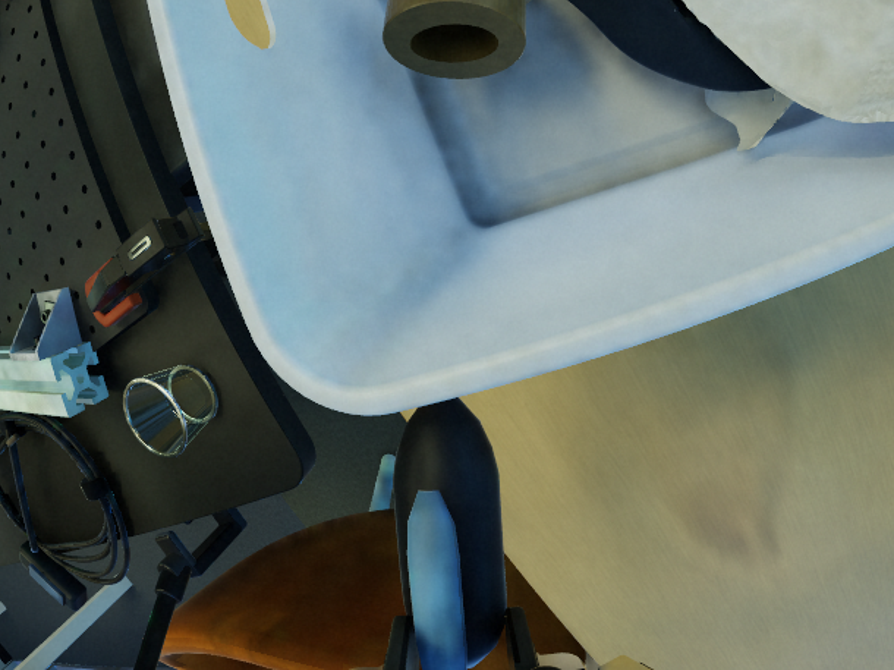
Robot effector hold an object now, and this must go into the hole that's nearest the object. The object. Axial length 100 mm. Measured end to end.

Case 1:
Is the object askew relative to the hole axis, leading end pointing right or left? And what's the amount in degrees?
Left, 6°

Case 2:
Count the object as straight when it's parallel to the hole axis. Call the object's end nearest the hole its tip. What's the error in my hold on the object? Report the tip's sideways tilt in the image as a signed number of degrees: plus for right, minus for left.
-6°
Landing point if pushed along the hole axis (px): [458, 49]

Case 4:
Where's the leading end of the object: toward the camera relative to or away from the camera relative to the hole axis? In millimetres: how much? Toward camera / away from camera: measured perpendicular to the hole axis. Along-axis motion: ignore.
Away, 3 mm
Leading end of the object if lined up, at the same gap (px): [435, 396]
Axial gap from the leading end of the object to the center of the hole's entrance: 121 mm
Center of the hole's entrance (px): [453, 44]
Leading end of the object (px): [440, 395]
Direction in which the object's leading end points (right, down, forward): [-0.06, -0.98, 0.21]
